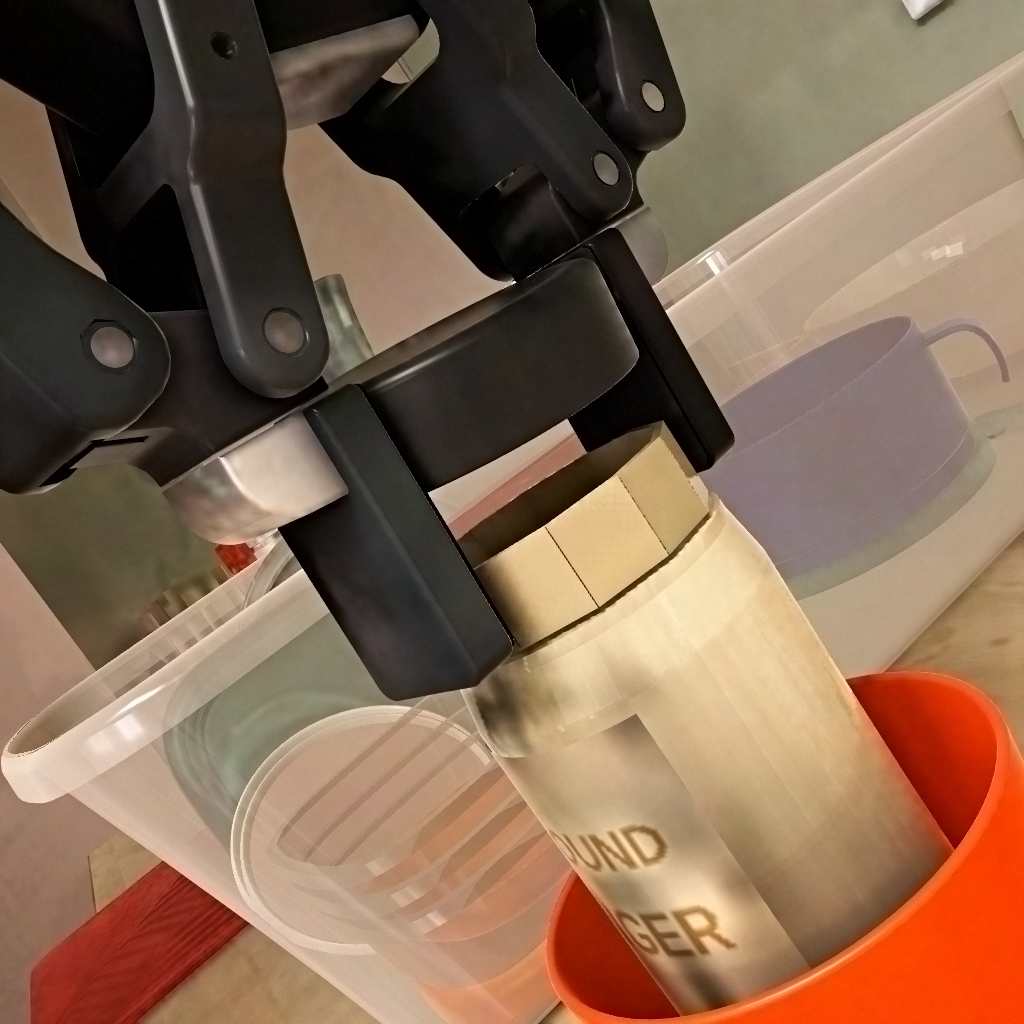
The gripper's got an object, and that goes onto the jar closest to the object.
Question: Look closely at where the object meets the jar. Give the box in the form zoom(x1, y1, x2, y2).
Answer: zoom(240, 230, 730, 720)
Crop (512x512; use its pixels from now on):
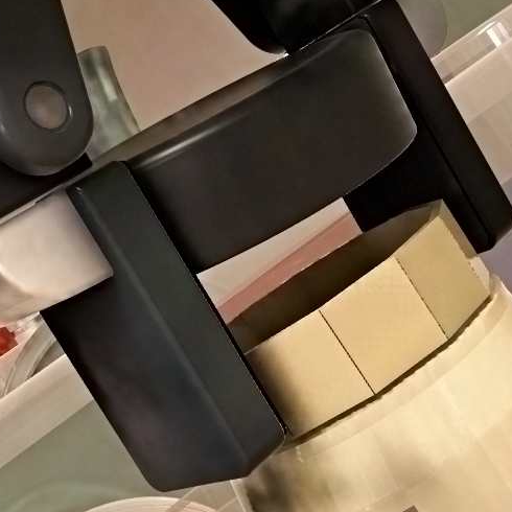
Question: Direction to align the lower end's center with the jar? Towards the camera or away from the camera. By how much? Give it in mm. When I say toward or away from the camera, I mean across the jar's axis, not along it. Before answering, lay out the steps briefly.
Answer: Lower end at (252, 215), jar at (304, 289)
Gap along the axis ≈ 12.0 mm
Pushed straight on, it lands at (302, 290)
Its miss has a component of 0.5 px away from the camera
Scale that way ≈ 1.0 px/mm
Offset = 0.5 / 1.0 = 0.5 mm
Answer: towards, 0.5 mm
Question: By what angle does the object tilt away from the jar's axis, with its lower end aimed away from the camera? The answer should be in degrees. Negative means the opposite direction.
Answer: 5
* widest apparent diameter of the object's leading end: 371 px
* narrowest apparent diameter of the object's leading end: 53 px
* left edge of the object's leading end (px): (89, 303)
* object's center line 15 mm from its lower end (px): (197, 113)
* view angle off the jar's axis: 82 degrees
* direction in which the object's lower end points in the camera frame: [0.47, 0.86, 0.21]
